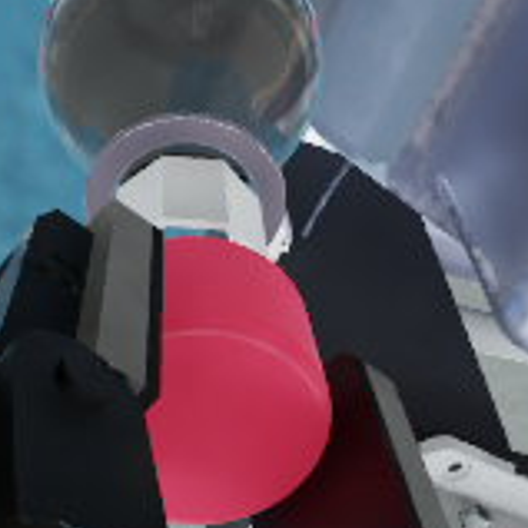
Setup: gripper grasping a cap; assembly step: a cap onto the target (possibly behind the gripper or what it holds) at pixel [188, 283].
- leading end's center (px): [193, 340]
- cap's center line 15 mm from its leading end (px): [198, 407]
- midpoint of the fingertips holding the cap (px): [208, 373]
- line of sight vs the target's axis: 38 degrees
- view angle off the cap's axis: 31 degrees
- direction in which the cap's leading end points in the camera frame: [-0.06, -0.32, 0.95]
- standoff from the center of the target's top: 19.9 mm
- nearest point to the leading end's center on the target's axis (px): [191, 374]
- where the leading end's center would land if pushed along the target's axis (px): [189, 251]

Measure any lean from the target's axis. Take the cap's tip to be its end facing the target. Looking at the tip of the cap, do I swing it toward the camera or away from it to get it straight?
Toward

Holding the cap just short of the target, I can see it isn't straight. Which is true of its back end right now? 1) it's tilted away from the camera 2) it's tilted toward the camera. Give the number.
2

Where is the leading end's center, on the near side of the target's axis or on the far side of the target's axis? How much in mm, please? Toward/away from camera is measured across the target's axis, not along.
near side, 6.0 mm

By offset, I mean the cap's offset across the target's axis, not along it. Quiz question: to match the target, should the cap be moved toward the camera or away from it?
Away from it
